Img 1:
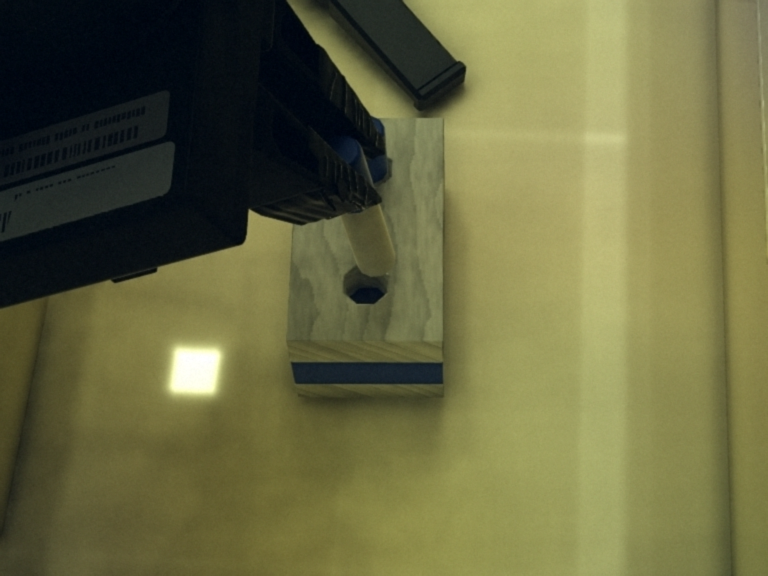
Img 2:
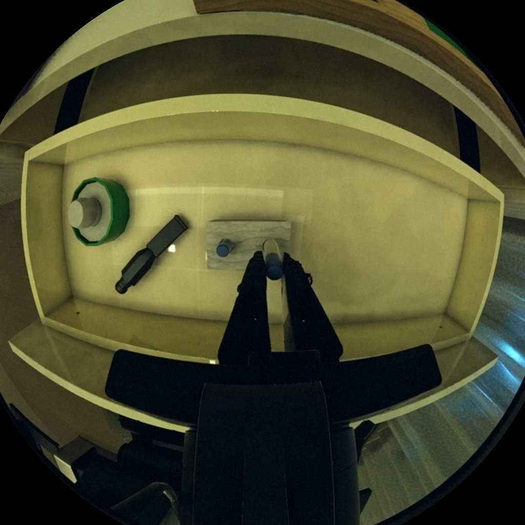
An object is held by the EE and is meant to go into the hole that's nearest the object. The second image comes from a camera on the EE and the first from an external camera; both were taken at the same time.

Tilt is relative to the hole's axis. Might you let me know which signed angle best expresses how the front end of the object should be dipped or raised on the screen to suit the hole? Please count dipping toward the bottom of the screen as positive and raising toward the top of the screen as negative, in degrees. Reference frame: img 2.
+7.4°
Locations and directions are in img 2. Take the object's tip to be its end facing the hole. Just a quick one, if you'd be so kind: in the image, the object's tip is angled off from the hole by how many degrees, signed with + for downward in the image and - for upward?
-7.4°
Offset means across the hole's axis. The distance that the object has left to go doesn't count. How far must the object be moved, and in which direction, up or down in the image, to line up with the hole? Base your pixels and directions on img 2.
2.9 mm down
